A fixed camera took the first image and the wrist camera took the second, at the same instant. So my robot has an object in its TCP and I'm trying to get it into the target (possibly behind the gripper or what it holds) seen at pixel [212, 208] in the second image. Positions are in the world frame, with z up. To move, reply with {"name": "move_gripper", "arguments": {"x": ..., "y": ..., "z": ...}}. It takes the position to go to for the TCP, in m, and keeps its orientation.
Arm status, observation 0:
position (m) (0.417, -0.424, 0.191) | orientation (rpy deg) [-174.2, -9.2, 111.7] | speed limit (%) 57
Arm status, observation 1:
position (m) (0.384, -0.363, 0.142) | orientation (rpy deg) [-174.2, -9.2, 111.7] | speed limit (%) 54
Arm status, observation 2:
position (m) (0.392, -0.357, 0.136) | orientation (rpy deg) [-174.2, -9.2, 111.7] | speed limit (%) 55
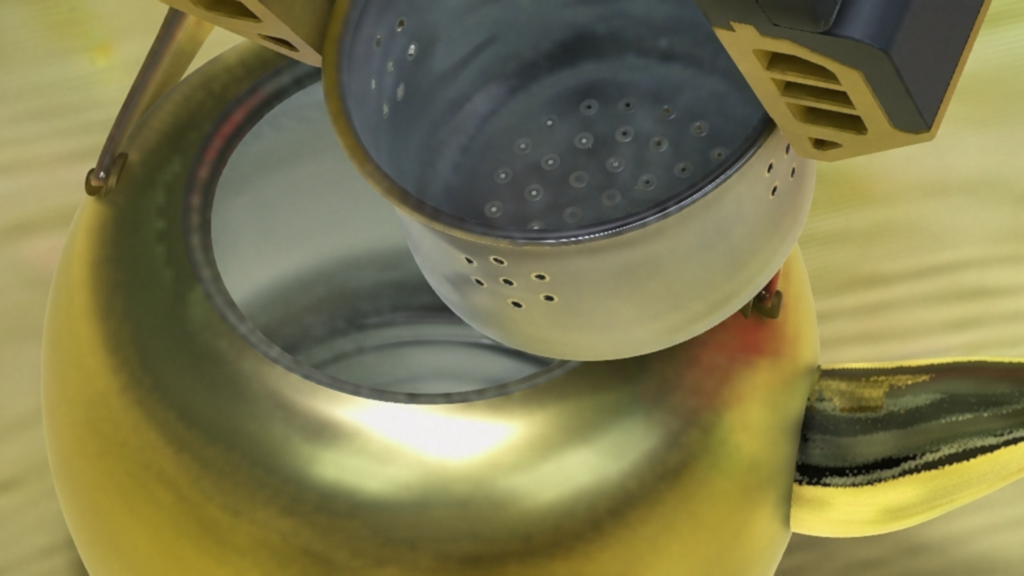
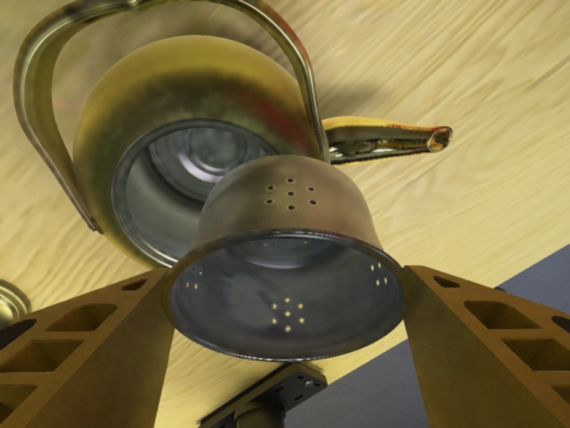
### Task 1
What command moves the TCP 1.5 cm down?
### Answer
{"name": "move_gripper", "arguments": {"x": 0.392, "y": -0.357, "z": 0.121}}
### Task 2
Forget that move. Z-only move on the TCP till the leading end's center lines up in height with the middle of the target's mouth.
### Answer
{"name": "move_gripper", "arguments": {"x": 0.392, "y": -0.357, "z": 0.120}}
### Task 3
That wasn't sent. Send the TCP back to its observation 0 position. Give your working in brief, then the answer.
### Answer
Now at (0.392, -0.357, 0.136)
Move by (0.025, -0.067, 0.055)
x: 0.392 + 0.025 = 0.417
y: -0.357 - 0.067 = -0.424
z: 0.136 + 0.055 = 0.191
=> {"name": "move_gripper", "arguments": {"x": 0.417, "y": -0.424, "z": 0.191}}
